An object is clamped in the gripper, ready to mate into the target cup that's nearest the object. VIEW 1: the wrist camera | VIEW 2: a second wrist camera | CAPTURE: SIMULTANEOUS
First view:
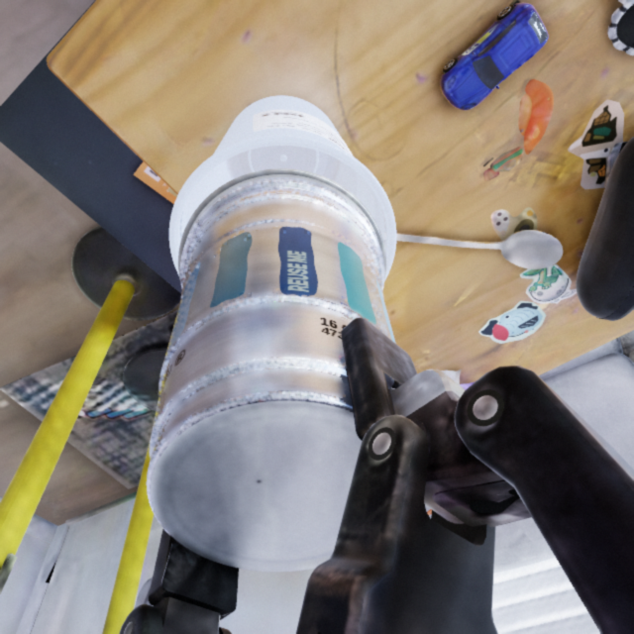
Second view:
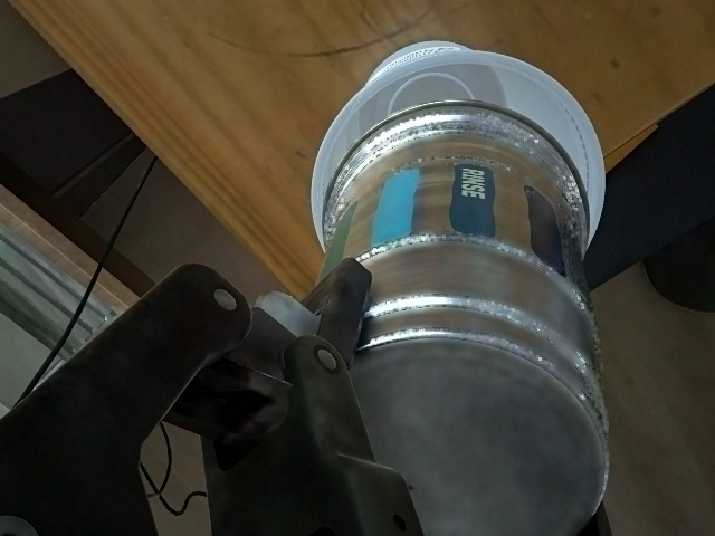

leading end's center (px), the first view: [283, 272]
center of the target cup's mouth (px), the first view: [284, 251]
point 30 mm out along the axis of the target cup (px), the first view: [285, 284]
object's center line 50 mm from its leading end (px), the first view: [283, 332]
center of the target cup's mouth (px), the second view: [456, 202]
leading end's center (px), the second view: [451, 230]
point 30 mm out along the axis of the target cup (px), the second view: [465, 232]
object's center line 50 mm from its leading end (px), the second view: [449, 297]
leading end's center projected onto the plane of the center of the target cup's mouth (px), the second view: [445, 204]
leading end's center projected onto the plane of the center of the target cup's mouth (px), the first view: [283, 243]
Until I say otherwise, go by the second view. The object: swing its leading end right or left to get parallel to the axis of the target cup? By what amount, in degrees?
left, 6°
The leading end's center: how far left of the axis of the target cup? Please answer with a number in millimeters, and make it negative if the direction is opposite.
4.4
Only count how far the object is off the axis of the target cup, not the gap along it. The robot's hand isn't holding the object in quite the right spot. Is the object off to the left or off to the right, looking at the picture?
It's off to the left.
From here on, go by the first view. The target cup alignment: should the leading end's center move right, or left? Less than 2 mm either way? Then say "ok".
ok
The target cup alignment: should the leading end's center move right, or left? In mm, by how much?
right, 0.5 mm
